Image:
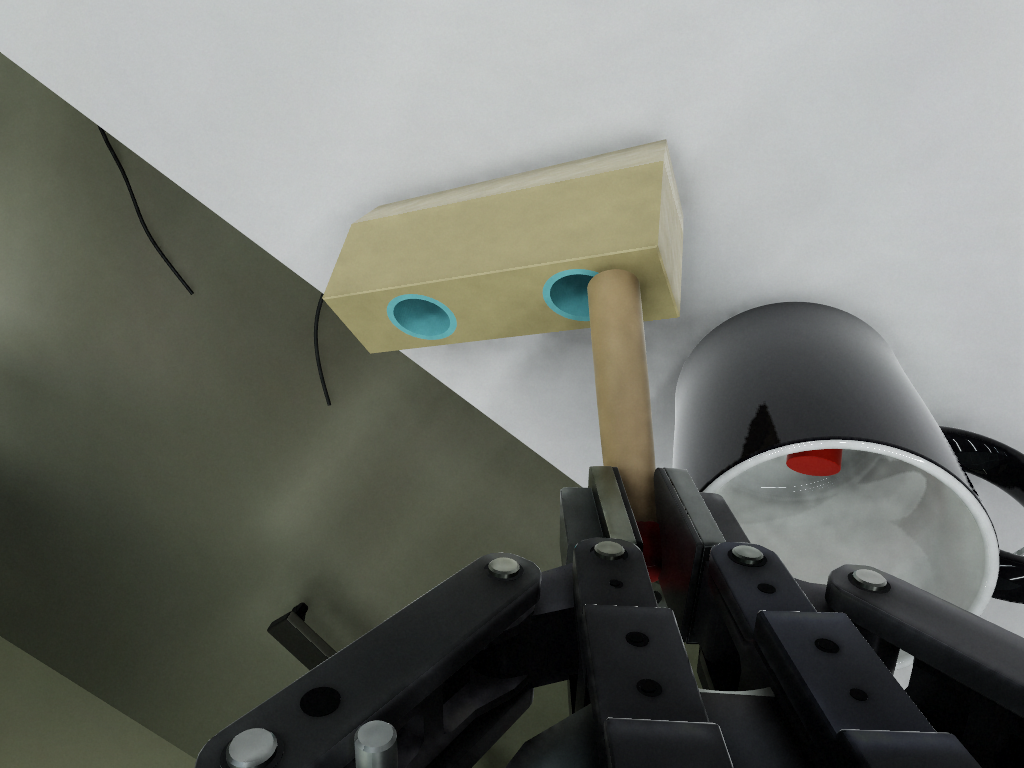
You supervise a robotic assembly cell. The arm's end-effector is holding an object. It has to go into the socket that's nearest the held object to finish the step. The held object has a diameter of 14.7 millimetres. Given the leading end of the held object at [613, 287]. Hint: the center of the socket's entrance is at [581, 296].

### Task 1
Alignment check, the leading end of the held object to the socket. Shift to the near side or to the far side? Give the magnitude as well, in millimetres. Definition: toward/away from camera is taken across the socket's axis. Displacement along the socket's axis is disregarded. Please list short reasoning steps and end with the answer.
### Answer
Leading end at [613, 287], socket at [581, 296]
Gap along the axis ≈ 1.9 mm
Pushed straight in, it lands at [613, 282]
Its miss has a component of 17.3 px to the near side
Scale that way ≈ 2.3 px/mm
Offset = 17.3 / 2.3 = 7.5 mm
Answer: 7.5 mm to the far side
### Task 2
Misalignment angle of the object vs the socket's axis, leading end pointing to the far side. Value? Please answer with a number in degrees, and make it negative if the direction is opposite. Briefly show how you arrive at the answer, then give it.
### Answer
Leading end at [613, 287]
50 mm back along its center line: [627, 440]
If it were straight, that would be at [596, 440]
The difference has a component of 1.7 px to the near side
At about 2.03 px/mm, that's 1.7 / 2.03 = 0.8 mm
Its tail end leans asin(0.8 / 50) = 1° that way, so its leading end points to the far side
Answer: +1
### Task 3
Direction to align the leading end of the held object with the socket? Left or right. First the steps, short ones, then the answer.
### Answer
Leading end at [613, 287], socket at [581, 296]
Gap along the axis ≈ 1.9 mm
Pushed straight in, it lands at [613, 282]
Its miss has a component of 30.5 px right
Scale that way ≈ 3.47 px/mm
Offset = 30.5 / 3.47 = 8.8 mm
Answer: left
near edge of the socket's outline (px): [583, 274]
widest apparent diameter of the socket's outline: 64 px
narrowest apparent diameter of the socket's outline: 42 px
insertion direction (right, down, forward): [0.16, -0.82, 0.54]
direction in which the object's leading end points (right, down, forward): [0.01, -0.82, 0.57]
